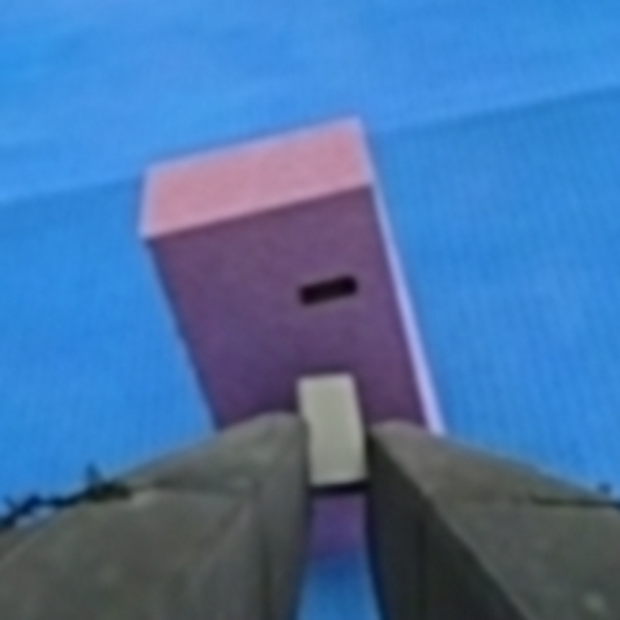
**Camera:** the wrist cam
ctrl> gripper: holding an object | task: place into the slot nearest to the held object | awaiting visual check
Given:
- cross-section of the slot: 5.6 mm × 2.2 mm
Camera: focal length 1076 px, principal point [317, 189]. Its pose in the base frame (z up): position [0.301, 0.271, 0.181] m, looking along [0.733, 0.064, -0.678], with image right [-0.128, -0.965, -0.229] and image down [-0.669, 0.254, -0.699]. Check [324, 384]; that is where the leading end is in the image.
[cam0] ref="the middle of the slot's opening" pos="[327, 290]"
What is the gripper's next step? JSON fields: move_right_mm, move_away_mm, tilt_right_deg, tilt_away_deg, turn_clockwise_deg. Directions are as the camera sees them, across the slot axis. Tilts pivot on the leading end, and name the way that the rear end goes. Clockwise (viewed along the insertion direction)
{"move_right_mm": 1.5, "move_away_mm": -4.5, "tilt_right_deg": -1, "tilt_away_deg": 0, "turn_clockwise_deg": -11}
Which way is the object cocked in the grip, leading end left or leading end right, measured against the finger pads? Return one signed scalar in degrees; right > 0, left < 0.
-6
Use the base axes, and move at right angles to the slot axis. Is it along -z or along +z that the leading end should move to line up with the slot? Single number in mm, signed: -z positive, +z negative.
-4.1
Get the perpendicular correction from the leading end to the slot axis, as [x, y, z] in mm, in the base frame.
[1.0, -2.1, 4.1]
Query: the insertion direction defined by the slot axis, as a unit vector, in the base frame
[0.97, 0.01, -0.23]
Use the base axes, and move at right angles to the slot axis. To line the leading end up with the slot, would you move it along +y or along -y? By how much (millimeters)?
-y, 2.1 mm
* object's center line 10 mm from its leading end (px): [336, 462]
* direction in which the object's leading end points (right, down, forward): [-0.09, -0.49, 0.87]
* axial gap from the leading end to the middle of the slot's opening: 8.2 mm
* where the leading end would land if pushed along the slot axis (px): [316, 330]
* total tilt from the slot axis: 1 degree
